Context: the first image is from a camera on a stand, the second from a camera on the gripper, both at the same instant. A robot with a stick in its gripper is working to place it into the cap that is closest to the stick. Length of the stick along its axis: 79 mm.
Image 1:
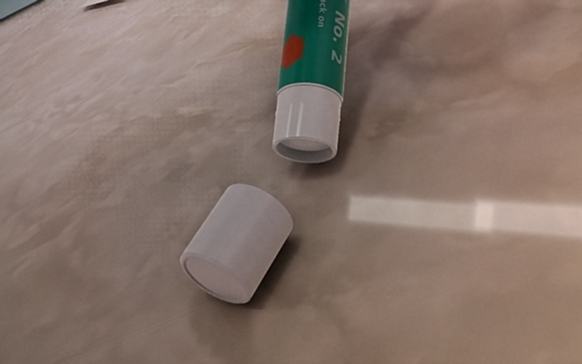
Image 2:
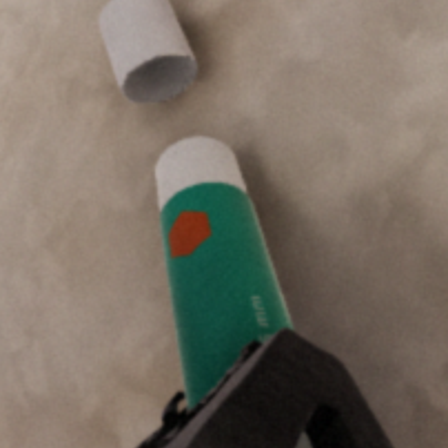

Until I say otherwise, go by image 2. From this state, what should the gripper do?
Swing the stick's tail end 6° right and 26° away from the camera, pivoting on its leading end. Shift the stick 1.8 mm toward the camera. Then push it straight in.
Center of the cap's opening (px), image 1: [258, 210]
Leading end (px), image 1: [304, 151]
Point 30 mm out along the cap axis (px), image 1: [308, 132]
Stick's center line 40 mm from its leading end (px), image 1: [316, 28]
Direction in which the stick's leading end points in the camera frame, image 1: [-0.10, 0.94, -0.34]
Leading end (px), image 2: [196, 168]
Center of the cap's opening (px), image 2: [159, 80]
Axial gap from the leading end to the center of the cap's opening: 23.8 mm
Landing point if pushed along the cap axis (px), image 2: [161, 83]
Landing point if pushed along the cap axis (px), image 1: [263, 215]
